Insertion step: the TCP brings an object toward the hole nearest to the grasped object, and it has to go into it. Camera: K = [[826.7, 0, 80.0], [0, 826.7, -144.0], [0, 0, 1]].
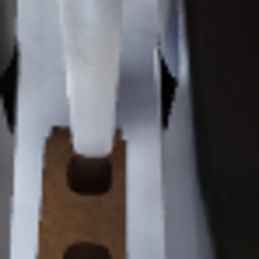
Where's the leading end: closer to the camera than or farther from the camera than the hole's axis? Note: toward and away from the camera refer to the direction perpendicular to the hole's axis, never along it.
Farther
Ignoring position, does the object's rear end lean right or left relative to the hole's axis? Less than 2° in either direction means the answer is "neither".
neither
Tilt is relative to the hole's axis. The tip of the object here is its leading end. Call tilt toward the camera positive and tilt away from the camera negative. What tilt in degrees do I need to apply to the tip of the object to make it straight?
+9°
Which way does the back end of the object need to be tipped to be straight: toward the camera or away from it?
The back end needs to be tipped away from the camera.
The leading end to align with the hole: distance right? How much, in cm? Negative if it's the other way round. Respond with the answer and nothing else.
-0.06
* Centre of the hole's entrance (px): (89, 174)
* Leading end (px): (93, 140)
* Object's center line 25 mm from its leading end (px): (92, 112)
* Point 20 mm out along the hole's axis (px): (90, 144)
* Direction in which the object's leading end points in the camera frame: [0.02, 0.56, 0.83]
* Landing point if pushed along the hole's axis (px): (92, 156)
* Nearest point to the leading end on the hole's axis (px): (90, 159)
